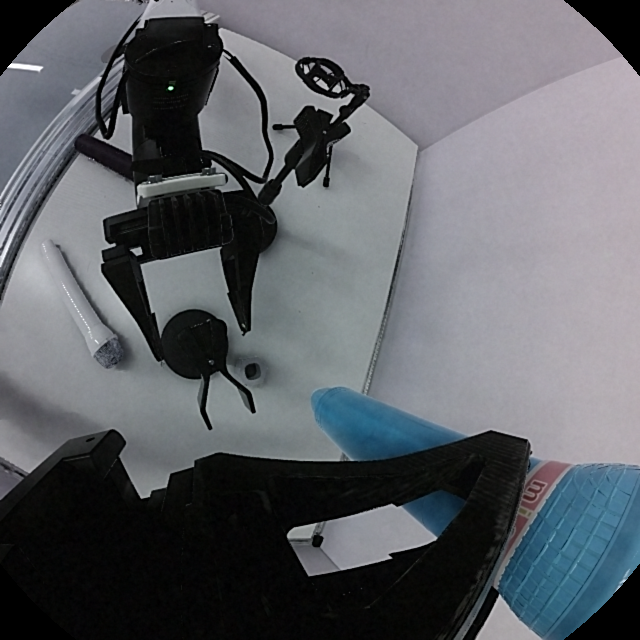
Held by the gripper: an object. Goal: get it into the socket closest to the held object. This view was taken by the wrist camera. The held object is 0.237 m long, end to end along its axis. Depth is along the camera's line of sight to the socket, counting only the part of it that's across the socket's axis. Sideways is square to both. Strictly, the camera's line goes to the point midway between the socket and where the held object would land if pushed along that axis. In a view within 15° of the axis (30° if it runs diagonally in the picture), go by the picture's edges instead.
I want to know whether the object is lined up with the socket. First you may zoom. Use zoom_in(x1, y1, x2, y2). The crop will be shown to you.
zoom_in(180, 260, 420, 500)
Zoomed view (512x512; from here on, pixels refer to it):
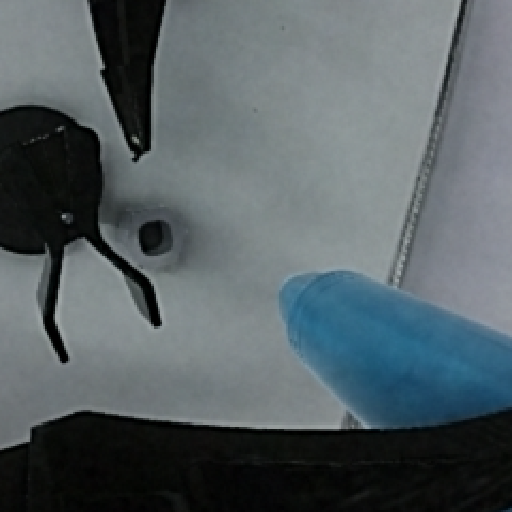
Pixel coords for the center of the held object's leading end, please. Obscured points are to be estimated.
[299, 295]
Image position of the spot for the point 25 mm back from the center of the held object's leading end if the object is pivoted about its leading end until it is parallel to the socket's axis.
[337, 310]
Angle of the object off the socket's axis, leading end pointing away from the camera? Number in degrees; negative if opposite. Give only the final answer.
8
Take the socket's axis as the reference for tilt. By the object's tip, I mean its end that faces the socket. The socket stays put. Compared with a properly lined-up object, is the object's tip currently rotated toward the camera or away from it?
The tip is rotated 8° away from the camera.
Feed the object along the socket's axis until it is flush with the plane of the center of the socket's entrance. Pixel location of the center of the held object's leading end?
[141, 227]
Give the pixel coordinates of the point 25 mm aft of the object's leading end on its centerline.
[324, 313]
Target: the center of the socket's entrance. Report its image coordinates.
[155, 238]
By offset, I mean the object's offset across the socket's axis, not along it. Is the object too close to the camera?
Yes.
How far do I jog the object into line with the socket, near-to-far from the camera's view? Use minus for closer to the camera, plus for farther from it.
+13 mm
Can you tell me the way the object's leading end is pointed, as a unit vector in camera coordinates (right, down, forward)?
[-0.32, 0.04, 0.95]
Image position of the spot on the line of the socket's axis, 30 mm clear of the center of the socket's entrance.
[166, 243]
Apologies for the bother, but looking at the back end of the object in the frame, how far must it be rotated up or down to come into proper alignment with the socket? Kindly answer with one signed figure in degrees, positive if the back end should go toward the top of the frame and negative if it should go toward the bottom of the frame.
+5°
